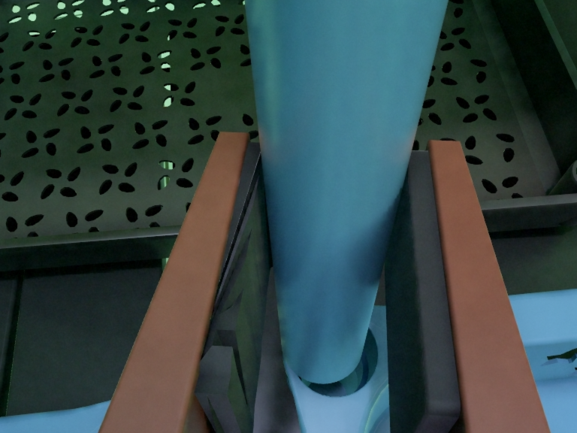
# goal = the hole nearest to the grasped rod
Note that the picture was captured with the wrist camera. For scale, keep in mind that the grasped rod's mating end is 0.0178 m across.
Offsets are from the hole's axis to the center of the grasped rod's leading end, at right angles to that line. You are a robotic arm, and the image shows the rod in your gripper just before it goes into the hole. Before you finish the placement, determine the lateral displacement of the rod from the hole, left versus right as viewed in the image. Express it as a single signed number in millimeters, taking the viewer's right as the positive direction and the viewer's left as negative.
-2.8 mm
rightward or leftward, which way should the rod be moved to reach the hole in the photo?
rightward
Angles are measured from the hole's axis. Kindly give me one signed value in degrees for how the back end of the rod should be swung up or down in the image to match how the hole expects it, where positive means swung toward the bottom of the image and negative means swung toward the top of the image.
+12°
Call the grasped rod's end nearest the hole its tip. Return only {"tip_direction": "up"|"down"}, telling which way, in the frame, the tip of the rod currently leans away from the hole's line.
{"tip_direction": "down"}
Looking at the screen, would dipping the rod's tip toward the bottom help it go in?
No
